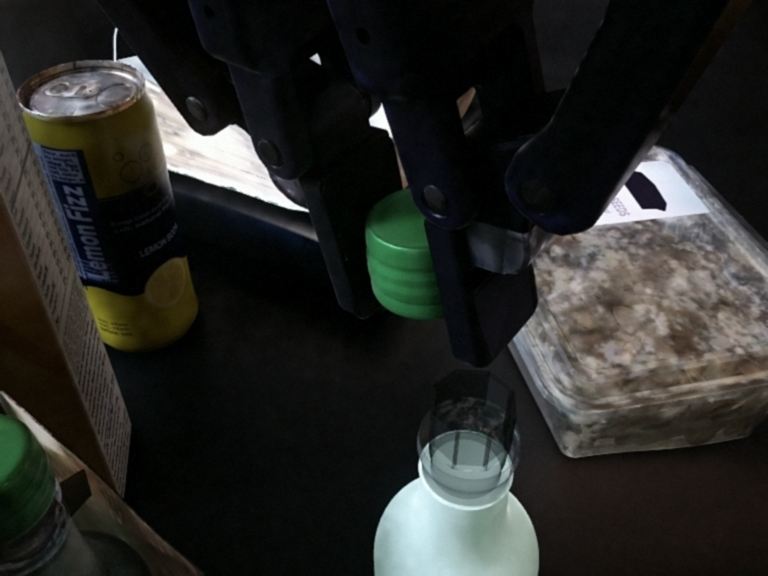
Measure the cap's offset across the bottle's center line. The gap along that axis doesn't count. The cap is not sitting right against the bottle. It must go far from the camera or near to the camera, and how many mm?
Near to the camera, by 4.4 mm.
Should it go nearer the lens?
Yes
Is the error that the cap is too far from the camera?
Yes
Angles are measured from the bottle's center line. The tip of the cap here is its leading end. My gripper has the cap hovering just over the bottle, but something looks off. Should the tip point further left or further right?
Further left.
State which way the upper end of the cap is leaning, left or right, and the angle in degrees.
Left, 6 degrees
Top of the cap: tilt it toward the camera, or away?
Toward
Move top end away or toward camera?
toward
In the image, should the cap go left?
No
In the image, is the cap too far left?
Yes
